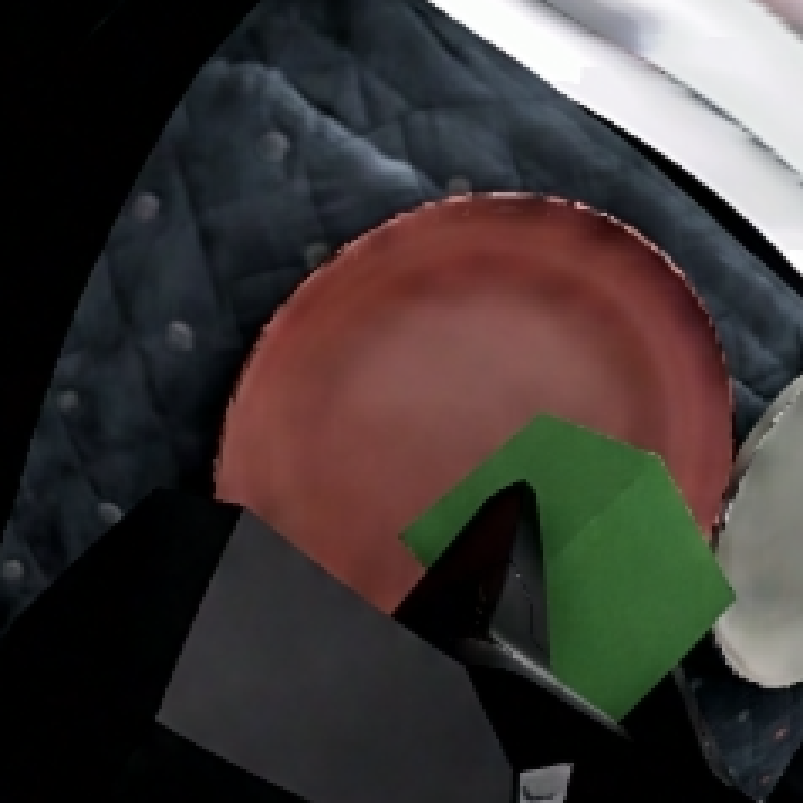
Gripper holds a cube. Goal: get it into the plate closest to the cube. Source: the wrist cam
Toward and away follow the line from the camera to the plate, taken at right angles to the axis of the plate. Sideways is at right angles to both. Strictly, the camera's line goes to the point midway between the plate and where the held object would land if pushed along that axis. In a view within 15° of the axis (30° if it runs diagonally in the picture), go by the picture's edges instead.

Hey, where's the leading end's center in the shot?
(519, 535)
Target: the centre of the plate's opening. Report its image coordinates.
(515, 491)
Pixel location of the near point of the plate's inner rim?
(305, 286)
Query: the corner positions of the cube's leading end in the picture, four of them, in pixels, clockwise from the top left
(396, 534), (541, 409), (622, 534), (501, 648)
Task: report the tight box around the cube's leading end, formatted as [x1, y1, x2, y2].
[396, 409, 622, 648]
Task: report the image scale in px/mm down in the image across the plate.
2.9
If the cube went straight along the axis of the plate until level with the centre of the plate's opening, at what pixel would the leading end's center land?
(466, 484)
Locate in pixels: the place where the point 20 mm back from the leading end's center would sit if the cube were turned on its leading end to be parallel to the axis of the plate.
(553, 567)
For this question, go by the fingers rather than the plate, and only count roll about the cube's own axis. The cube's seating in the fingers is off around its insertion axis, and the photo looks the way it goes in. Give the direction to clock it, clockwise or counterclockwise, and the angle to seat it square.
counterclockwise, 9°
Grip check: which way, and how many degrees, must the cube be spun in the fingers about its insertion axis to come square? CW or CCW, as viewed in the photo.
CCW 9°
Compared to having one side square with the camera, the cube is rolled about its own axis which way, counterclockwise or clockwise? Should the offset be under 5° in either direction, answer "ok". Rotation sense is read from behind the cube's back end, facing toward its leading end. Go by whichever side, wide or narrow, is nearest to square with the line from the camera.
clockwise
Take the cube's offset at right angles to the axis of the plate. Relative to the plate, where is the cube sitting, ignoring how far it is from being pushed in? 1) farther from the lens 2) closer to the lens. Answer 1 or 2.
2
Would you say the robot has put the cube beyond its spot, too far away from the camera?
No
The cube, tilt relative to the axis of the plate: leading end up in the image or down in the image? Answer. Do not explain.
down
